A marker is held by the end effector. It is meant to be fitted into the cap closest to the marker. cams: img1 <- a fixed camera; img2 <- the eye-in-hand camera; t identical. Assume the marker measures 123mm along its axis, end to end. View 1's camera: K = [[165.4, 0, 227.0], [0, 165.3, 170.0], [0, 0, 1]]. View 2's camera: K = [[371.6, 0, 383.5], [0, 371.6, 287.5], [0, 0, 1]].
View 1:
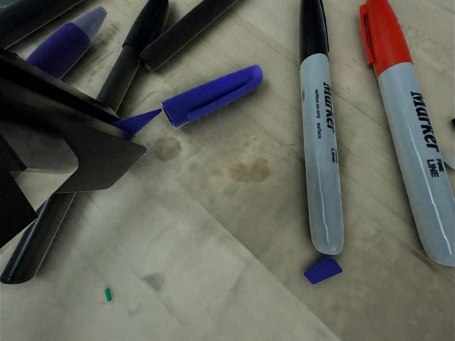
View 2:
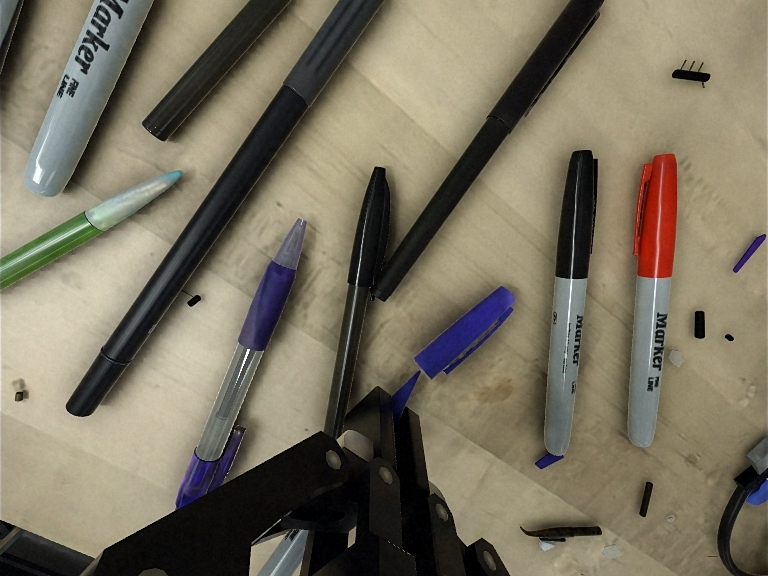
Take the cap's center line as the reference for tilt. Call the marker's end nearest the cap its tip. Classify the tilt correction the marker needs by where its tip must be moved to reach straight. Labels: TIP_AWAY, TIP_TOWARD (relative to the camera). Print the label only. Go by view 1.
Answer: TIP_TOWARD
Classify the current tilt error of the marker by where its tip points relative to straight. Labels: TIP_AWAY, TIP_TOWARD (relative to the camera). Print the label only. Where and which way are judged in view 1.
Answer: TIP_AWAY
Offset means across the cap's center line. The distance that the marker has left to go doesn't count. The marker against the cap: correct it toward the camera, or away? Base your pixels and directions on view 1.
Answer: away
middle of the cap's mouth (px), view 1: [168, 116]
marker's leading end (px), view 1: [161, 109]
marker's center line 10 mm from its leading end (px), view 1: [139, 121]
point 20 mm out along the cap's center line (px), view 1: [121, 137]
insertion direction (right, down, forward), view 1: [0.83, -0.51, 0.24]
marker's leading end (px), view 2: [420, 370]
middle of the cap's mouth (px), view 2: [422, 369]
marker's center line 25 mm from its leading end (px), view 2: [383, 422]
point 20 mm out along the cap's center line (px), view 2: [385, 401]
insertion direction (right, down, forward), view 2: [0.76, -0.65, 0.07]
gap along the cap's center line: 1.1 mm
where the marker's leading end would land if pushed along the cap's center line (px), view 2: [422, 368]
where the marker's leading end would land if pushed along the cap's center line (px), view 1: [164, 108]
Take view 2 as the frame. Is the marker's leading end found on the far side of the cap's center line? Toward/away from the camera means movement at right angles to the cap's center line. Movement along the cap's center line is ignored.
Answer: no
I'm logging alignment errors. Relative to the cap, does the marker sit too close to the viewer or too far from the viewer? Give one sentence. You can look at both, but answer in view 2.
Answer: It sits too close to the viewer.
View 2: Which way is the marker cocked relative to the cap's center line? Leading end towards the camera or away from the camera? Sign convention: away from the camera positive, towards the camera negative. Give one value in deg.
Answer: 1
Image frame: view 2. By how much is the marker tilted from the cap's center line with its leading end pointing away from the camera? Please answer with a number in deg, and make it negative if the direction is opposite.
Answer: 1
